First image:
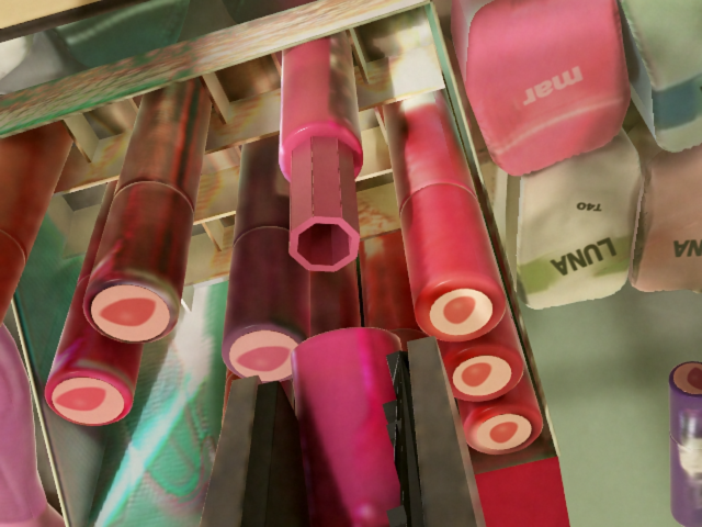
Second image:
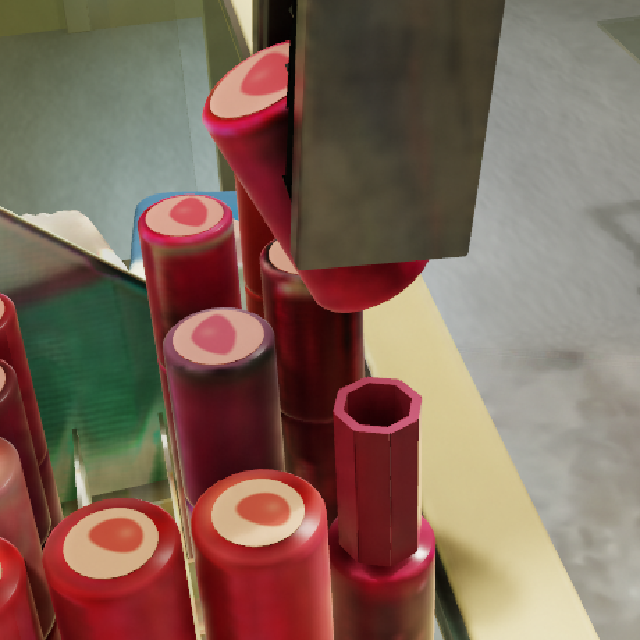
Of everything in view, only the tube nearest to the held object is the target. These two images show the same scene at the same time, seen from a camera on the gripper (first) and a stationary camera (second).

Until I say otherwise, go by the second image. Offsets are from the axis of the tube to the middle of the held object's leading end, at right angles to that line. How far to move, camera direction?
3 mm away from the camera.
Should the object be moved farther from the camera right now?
Yes
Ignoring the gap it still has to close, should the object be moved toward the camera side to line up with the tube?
No
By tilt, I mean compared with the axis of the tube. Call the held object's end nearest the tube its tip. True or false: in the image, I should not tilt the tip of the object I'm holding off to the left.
False
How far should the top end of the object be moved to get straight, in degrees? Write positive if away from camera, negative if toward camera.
+5°
